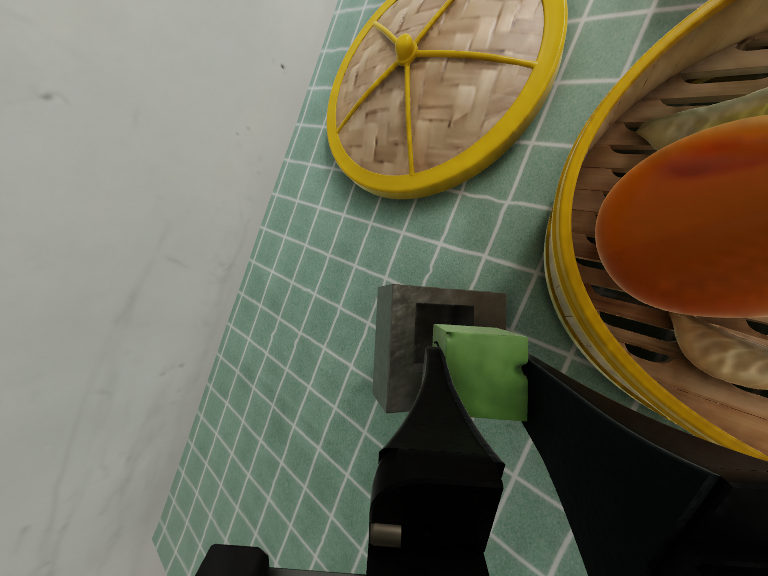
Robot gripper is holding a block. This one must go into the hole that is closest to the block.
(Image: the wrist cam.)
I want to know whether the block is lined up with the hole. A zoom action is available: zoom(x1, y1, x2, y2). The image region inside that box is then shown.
zoom(400, 290, 580, 470)
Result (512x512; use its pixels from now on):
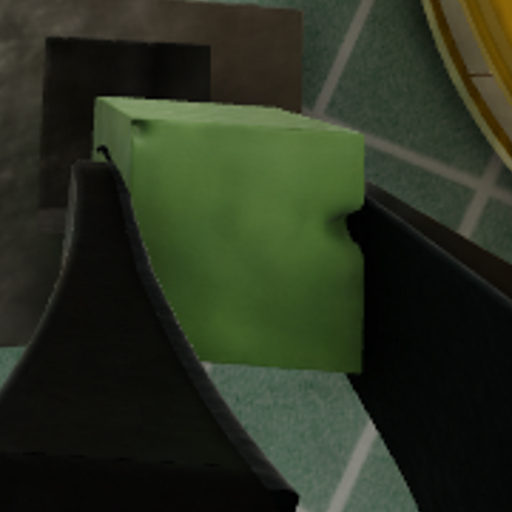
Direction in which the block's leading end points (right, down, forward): [0.01, 0.05, 1.00]
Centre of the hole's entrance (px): (129, 135)
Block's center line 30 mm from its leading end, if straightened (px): (305, 239)
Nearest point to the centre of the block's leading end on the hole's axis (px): (152, 141)
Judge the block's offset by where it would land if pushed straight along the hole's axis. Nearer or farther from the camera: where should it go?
nearer
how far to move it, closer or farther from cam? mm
closer, 8.8 mm
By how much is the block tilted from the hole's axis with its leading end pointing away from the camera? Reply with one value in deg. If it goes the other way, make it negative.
16.6
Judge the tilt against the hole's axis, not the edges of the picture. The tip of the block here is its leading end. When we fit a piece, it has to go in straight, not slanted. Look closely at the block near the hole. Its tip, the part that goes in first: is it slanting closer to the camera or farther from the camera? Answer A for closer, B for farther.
B
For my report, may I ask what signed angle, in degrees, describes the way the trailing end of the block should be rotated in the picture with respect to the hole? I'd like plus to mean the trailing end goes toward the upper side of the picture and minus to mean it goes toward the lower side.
+5.8°
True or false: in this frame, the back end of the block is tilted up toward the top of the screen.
False
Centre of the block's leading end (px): (181, 193)
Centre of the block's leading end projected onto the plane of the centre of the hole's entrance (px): (156, 184)
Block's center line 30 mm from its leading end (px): (247, 243)
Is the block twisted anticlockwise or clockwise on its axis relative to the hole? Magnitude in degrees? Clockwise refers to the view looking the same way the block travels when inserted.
Clockwise, 0.4°
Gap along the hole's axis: 8.2 mm
